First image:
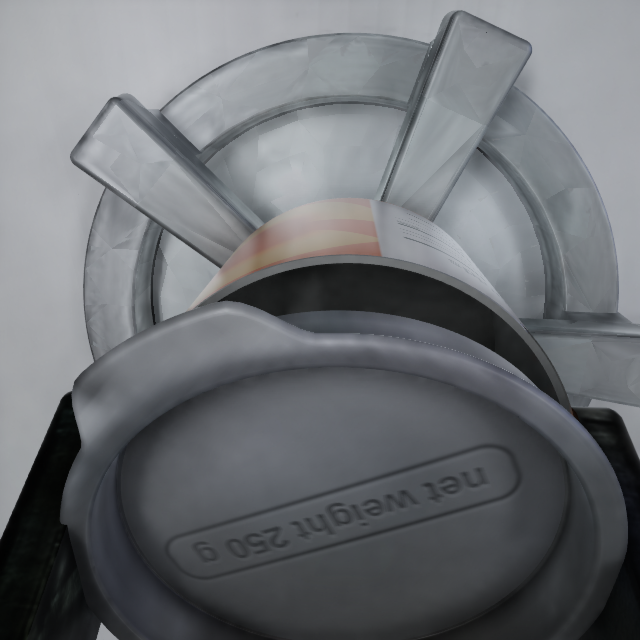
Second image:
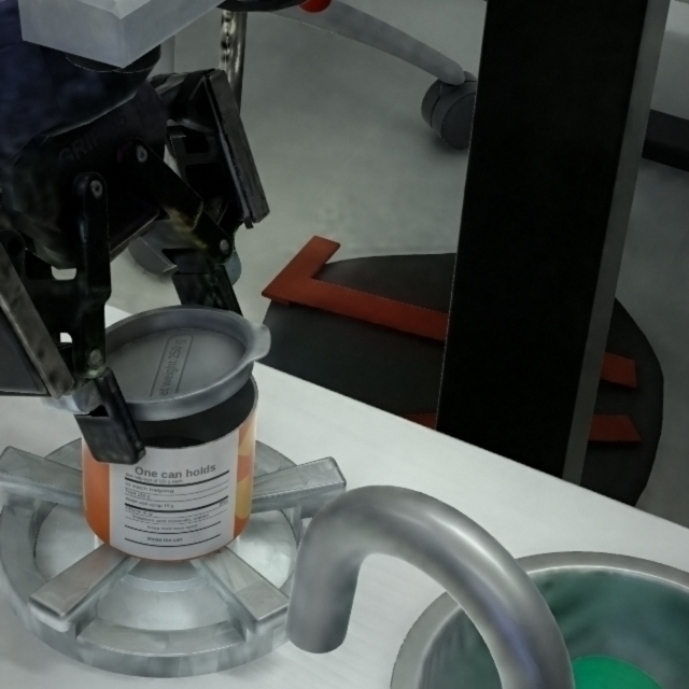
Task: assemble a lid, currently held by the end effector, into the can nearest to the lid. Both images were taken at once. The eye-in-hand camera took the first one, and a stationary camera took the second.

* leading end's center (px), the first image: [339, 508]
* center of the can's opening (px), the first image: [347, 474]
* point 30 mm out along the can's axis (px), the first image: [346, 639]
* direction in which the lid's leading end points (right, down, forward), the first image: [0.04, -0.52, 0.86]
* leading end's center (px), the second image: [171, 373]
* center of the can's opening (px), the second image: [170, 392]
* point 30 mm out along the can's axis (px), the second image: [171, 326]
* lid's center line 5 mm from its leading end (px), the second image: [169, 361]
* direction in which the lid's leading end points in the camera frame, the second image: [0.13, 0.85, 0.52]
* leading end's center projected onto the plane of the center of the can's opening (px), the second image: [171, 390]
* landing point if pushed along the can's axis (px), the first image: [340, 475]

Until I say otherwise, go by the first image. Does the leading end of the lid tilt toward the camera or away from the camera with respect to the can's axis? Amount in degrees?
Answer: toward, 13°

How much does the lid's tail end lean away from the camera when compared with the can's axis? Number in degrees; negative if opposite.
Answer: 13

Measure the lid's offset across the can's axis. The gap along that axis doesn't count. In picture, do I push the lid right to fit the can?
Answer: Yes

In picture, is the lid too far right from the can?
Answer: No

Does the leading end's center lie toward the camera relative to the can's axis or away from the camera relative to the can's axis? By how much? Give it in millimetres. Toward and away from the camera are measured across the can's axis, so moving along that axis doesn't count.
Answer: 0 mm

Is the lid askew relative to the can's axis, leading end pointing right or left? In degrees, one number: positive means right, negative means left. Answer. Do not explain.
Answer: 0

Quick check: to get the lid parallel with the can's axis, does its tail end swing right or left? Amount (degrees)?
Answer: 0°

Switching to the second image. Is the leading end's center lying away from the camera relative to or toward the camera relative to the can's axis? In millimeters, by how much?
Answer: away, 1 mm
